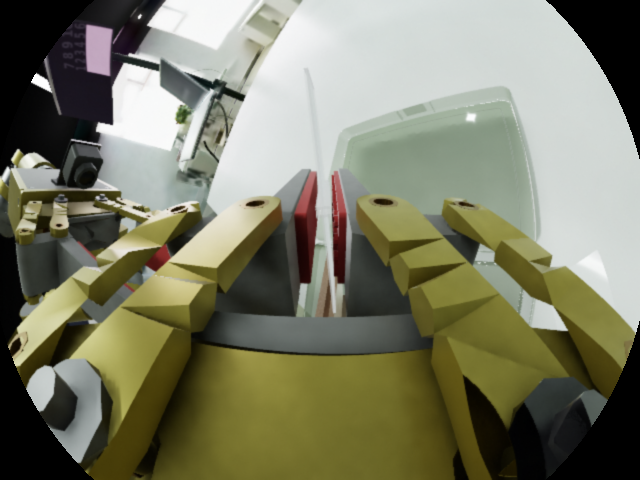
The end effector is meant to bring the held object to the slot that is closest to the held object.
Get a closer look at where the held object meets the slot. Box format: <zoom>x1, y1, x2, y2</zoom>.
<zoom>200, 10, 560, 370</zoom>
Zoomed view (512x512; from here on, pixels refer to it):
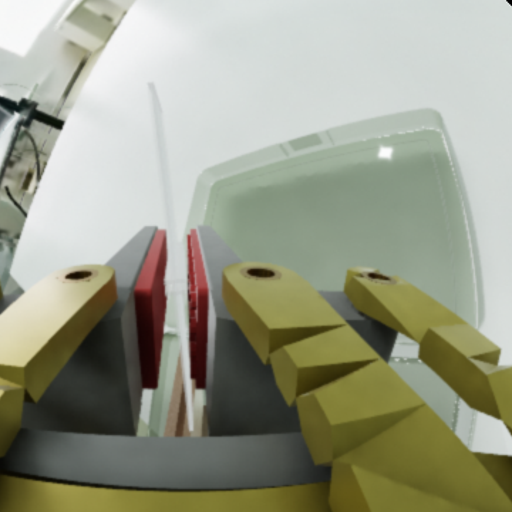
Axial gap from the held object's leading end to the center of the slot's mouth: 0.14 cm

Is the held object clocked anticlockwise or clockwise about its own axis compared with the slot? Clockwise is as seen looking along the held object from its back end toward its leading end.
Anticlockwise

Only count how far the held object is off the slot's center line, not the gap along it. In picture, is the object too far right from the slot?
Yes

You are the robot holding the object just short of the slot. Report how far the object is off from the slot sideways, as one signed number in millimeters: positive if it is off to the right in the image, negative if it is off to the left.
+2.8 mm

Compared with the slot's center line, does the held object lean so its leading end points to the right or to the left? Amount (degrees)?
1° right
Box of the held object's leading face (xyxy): [187, 360, 193, 433]

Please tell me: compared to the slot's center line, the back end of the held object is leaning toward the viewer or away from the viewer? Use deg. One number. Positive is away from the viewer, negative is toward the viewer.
-1
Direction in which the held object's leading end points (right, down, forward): [0.11, 0.88, 0.46]

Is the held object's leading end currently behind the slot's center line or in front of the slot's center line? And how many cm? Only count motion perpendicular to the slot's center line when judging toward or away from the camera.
0.17 cm behind
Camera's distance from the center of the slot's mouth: 13.6 cm
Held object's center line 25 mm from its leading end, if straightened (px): (185, 340)
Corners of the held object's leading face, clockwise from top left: (187, 361), (190, 360), (193, 432), (189, 433)
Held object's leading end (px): (190, 392)
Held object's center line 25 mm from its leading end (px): (184, 340)
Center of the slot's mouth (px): (184, 397)
